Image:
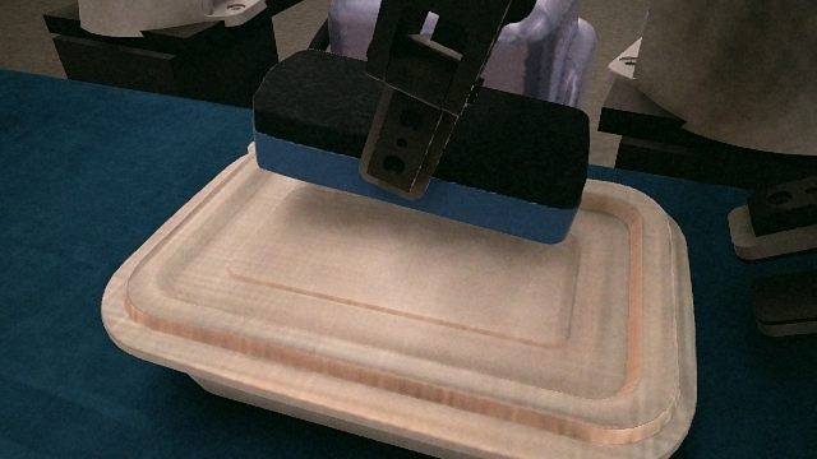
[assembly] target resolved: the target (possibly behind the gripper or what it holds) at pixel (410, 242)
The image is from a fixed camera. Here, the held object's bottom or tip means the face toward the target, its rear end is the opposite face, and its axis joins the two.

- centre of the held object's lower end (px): [413, 164]
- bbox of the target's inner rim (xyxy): [135, 146, 646, 411]
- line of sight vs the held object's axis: 57°
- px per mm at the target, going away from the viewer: 1.8
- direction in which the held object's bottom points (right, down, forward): [-0.10, 0.77, 0.63]
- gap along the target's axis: 14.3 mm
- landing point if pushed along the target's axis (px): [414, 197]

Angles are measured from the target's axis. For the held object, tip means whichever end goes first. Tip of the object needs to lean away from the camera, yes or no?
No

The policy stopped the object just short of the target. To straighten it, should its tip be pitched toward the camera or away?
Its tip should be pitched toward the camera.

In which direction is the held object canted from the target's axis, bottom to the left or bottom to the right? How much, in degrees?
left, 7°

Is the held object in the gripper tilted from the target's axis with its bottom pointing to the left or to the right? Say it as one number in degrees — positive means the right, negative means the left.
-7

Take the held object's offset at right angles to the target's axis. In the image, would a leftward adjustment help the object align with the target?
Yes

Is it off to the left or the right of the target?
right

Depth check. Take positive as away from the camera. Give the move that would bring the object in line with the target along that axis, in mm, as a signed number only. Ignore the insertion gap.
-27.5

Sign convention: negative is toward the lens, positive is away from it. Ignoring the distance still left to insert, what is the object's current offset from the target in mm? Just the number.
27.5

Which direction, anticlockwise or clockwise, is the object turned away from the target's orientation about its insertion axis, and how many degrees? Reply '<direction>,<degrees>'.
anticlockwise,2
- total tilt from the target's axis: 8°
